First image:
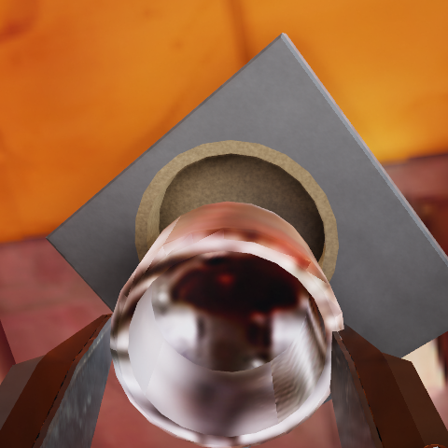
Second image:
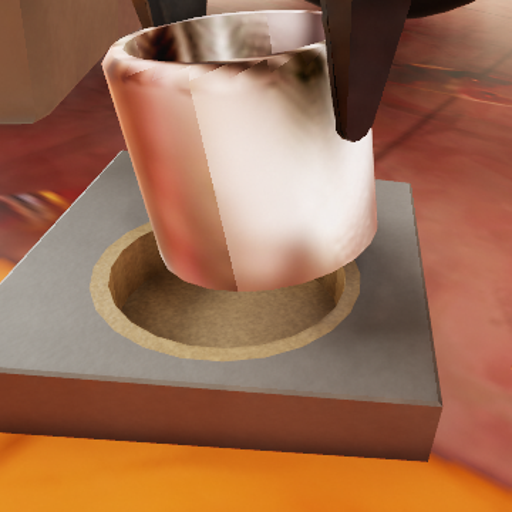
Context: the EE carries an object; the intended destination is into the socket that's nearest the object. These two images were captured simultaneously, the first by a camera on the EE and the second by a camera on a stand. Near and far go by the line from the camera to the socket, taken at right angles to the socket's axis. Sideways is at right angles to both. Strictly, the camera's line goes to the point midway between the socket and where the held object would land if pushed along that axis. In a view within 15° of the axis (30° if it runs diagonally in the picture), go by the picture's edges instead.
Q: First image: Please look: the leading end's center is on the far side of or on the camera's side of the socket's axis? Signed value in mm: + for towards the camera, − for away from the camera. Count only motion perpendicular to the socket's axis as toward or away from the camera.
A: -11.1

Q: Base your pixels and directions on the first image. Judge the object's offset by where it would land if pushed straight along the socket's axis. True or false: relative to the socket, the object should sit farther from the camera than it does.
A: False

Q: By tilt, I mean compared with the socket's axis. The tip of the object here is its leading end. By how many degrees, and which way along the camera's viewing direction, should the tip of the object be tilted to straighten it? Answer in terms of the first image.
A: 9.4° toward the camera

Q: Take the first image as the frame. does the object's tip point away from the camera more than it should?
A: yes
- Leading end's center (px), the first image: [230, 290]
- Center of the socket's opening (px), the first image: [234, 244]
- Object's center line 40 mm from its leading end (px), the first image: [229, 338]
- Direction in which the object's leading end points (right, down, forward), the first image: [-0.02, -0.26, 0.97]
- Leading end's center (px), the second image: [271, 227]
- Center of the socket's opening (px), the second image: [233, 270]
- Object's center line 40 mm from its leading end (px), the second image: [241, 62]
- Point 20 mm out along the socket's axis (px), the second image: [232, 196]
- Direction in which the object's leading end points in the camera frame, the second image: [0.05, 0.84, 0.54]
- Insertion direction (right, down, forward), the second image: [-0.14, 0.83, 0.54]
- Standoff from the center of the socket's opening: 7.5 mm
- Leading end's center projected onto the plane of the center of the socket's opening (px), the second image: [270, 253]
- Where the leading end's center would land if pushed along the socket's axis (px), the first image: [234, 281]
